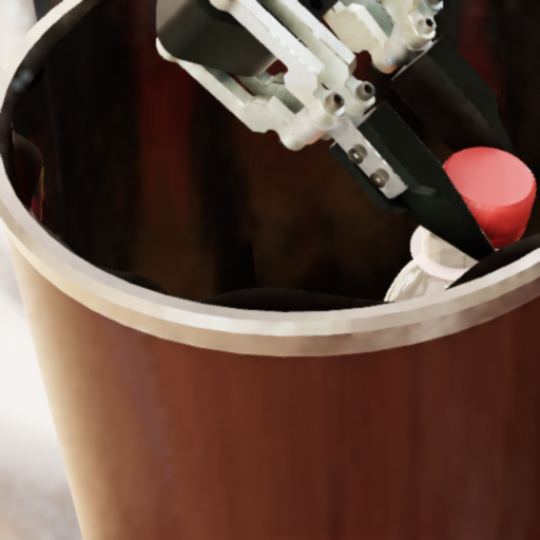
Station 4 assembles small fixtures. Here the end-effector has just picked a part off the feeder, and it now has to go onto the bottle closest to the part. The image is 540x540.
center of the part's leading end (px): [479, 216]
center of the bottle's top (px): [459, 244]
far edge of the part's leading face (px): [480, 184]
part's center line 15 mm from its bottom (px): [488, 181]
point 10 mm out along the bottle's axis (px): [460, 221]
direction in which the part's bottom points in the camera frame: [-0.09, 0.69, 0.72]
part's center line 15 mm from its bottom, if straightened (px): [480, 180]
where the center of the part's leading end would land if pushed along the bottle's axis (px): [477, 256]
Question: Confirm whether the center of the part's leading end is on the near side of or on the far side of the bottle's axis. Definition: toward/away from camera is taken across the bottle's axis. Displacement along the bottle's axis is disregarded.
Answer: near side
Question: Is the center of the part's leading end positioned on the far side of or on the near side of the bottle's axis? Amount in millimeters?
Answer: near side, 6 mm
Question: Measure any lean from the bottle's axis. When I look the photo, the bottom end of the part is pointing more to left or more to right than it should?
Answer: left
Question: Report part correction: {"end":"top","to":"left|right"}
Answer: {"end":"top","to":"left"}
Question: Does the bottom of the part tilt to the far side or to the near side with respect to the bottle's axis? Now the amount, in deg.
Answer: far side, 1.9°
